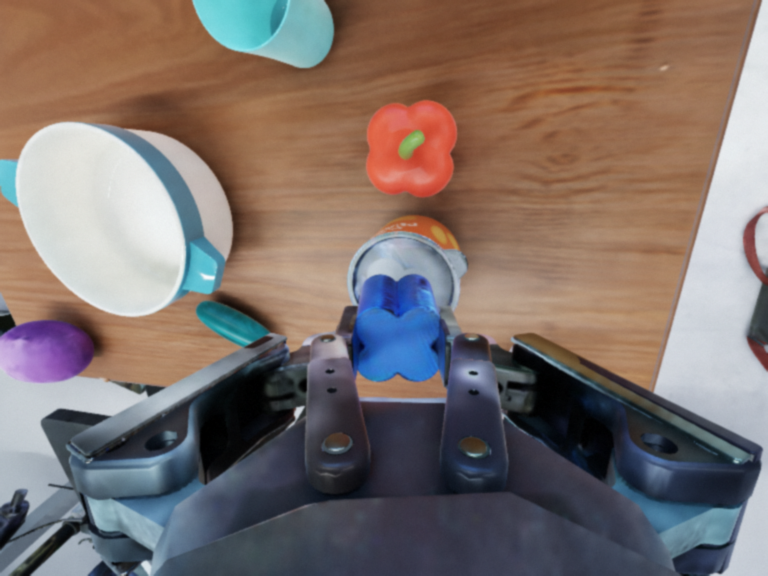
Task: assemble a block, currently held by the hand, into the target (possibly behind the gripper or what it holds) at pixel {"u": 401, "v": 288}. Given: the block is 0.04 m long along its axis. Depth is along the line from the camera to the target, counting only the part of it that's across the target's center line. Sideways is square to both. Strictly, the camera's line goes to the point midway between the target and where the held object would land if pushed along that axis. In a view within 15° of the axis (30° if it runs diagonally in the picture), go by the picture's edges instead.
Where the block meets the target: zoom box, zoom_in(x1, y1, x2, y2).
zoom_in(290, 220, 510, 440)
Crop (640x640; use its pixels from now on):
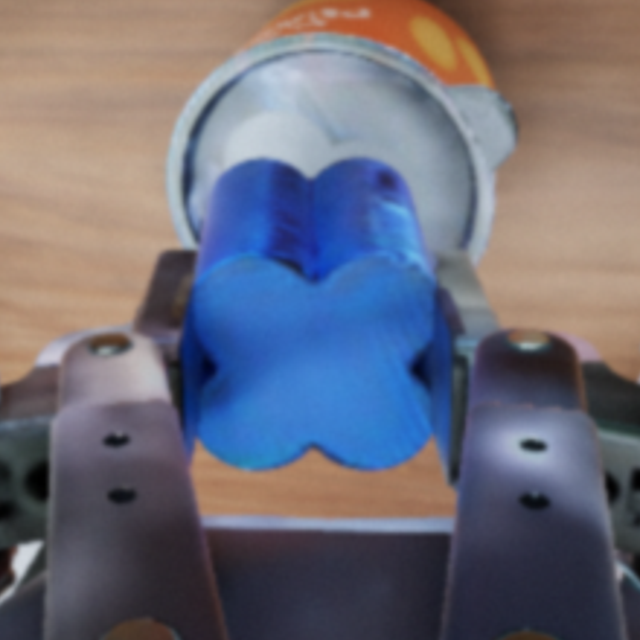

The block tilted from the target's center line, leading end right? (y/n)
no

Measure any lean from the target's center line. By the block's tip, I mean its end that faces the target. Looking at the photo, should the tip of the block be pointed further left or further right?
It should be pointed further right.

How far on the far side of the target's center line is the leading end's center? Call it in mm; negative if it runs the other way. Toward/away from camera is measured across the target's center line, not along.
4.3

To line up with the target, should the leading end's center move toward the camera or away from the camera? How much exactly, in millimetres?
4.3 mm toward
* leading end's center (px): (309, 251)
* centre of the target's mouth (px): (324, 198)
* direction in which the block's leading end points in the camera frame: [0.02, -0.38, 0.92]
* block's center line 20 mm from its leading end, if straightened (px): (286, 300)
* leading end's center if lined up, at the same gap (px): (309, 228)
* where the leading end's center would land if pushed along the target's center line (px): (323, 220)
